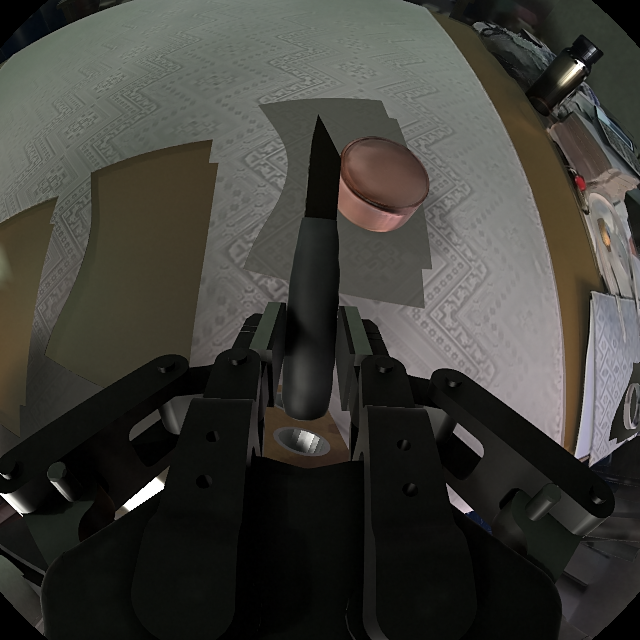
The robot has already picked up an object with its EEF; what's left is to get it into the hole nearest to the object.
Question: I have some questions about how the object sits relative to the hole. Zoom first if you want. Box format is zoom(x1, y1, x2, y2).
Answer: zoom(130, 240, 410, 520)
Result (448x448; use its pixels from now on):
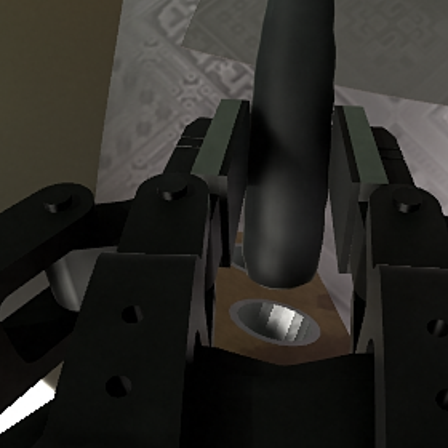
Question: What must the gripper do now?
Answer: Tilt the object's rear end 13° to the right and 2° away from the viewer, pivoting on its leading end. Move the object 2.9 mm to the right and 1.7 mm toward the viewer. Then guide it straight in.
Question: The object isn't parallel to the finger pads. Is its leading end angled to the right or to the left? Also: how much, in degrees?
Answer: 2° left
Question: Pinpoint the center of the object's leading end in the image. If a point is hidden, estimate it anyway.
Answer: (278, 283)
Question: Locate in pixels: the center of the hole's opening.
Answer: (275, 321)
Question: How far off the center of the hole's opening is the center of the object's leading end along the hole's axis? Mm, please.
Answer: 11.6 mm
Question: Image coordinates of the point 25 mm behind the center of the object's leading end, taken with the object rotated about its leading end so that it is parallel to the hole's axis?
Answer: (306, 207)
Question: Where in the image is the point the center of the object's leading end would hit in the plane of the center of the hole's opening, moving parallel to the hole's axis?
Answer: (267, 314)
